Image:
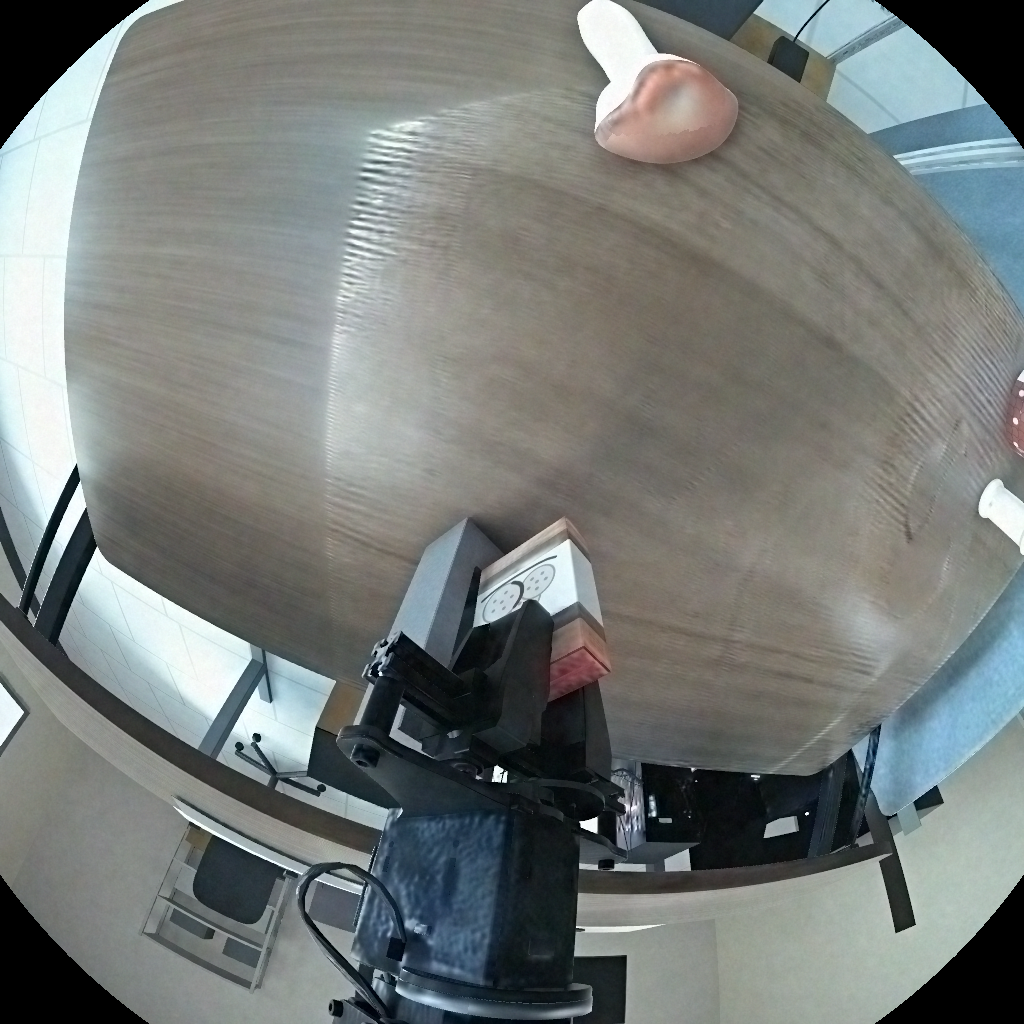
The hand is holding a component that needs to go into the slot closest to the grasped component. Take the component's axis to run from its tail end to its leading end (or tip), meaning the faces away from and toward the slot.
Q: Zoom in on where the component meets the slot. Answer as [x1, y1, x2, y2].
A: [370, 470, 640, 740]
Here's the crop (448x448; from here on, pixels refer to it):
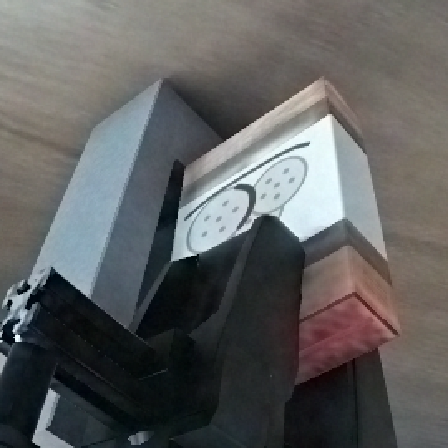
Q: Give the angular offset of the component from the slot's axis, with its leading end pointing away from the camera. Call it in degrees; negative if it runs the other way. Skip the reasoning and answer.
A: -4
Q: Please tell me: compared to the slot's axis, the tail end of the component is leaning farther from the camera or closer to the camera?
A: Farther
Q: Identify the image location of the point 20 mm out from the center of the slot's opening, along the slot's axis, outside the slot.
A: (237, 241)
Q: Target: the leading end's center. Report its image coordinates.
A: (191, 278)
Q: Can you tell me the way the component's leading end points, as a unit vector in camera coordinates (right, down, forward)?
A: [-0.78, 0.54, 0.32]
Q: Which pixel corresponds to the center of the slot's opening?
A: (173, 276)
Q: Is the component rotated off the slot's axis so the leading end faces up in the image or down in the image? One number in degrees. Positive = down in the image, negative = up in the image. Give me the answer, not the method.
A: 1
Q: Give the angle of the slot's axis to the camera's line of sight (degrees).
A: 54 degrees
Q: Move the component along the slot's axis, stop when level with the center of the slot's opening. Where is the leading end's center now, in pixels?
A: (179, 285)
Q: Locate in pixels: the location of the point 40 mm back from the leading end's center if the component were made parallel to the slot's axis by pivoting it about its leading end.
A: (330, 203)
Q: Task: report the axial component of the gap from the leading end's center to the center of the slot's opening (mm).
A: 4.0 mm
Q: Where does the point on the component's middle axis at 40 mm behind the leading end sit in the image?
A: (332, 197)
